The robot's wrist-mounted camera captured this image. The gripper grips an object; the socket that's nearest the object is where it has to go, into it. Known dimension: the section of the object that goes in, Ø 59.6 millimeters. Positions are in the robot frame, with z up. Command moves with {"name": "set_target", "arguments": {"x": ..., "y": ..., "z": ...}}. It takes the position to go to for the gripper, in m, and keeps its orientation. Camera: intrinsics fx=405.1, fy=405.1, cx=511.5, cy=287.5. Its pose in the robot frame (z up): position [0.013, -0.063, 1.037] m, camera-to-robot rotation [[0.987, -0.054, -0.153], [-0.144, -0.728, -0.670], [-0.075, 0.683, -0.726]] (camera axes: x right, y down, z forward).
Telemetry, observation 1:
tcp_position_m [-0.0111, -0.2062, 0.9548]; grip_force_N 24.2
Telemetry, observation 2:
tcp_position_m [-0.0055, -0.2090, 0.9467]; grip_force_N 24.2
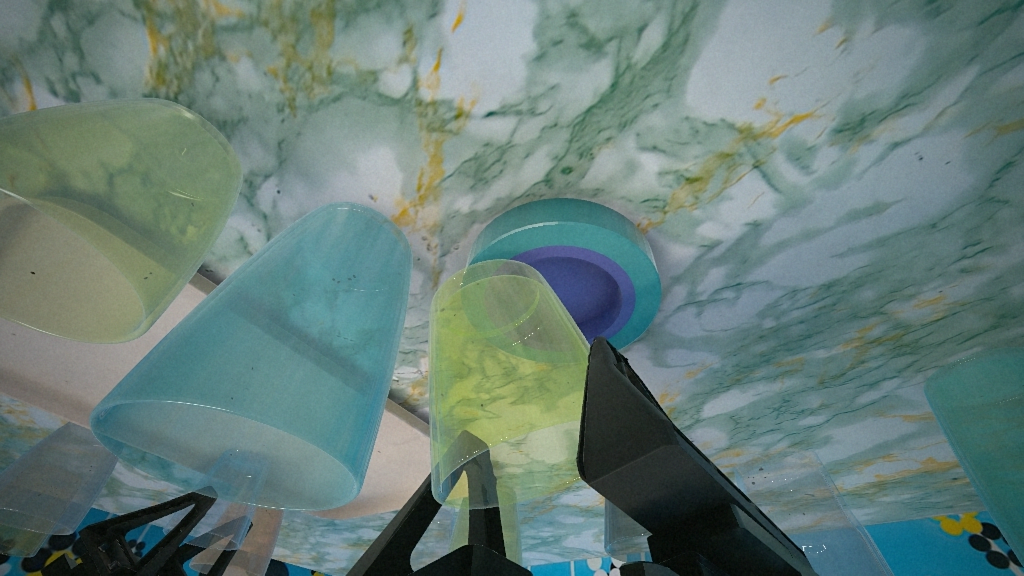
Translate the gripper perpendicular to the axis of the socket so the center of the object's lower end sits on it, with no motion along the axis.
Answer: {"name": "set_target", "arguments": {"x": 0.0264, "y": -0.2239, "z": 0.9467}}
